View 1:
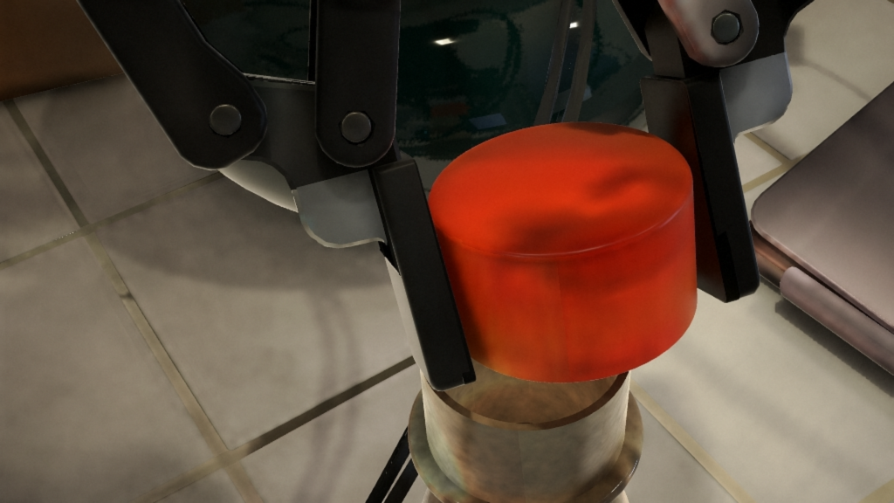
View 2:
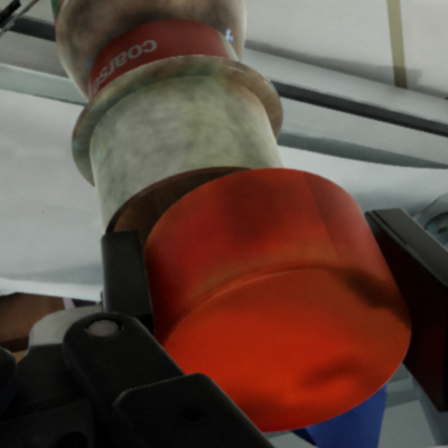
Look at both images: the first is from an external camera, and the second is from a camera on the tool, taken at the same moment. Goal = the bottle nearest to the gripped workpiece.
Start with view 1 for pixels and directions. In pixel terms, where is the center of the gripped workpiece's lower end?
[571, 303]
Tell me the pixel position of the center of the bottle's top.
[524, 344]
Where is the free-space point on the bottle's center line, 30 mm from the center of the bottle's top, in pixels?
[524, 219]
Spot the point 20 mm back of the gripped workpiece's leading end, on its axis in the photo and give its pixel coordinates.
[560, 205]
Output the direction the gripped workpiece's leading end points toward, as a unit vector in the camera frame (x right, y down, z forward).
[0.15, 0.83, 0.54]
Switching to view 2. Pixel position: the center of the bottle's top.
[201, 229]
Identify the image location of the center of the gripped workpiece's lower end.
[253, 255]
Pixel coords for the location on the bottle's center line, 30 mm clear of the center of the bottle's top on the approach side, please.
[237, 370]
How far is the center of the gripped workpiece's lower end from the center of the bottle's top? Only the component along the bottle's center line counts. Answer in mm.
7.5 mm
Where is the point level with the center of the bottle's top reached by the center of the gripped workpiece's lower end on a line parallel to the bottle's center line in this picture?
[244, 223]
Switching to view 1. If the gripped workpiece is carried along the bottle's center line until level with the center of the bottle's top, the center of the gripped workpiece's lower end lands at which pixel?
[570, 332]
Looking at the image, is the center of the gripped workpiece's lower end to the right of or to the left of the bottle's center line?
right
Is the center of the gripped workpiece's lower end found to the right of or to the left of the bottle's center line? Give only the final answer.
right
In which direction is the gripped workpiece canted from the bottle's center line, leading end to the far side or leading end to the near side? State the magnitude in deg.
near side, 10.6 degrees
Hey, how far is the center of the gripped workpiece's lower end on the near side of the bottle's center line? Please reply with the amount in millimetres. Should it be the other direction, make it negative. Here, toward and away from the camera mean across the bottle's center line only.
-3.0
